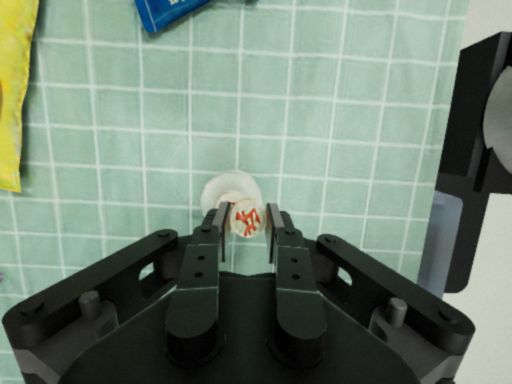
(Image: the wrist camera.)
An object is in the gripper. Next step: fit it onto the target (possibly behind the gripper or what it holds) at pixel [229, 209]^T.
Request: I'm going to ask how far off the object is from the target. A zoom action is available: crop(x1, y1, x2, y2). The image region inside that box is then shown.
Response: crop(160, 150, 280, 270)
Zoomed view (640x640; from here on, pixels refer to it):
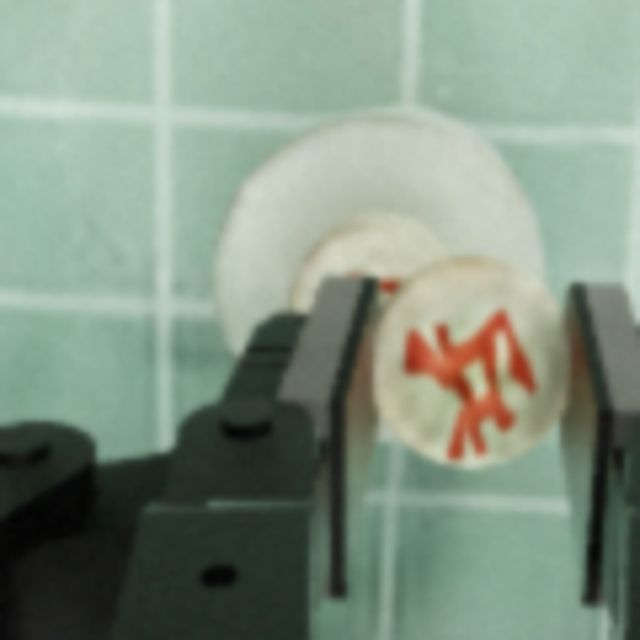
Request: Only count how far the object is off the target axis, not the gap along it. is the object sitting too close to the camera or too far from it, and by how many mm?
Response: too close to the camera, 7 mm
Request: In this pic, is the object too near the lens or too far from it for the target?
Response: Too near
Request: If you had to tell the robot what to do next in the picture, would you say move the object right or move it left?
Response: I'd say move it left.
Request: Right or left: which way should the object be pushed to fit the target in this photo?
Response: It should be pushed to the left.
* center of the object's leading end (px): (471, 348)
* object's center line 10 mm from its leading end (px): (471, 370)
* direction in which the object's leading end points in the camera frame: [-0.03, -0.16, 0.99]
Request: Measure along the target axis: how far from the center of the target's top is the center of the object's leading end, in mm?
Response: Hard to tell at this size: about 19 to 39 mm. A closer look would settle it.
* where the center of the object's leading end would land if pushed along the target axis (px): (476, 294)
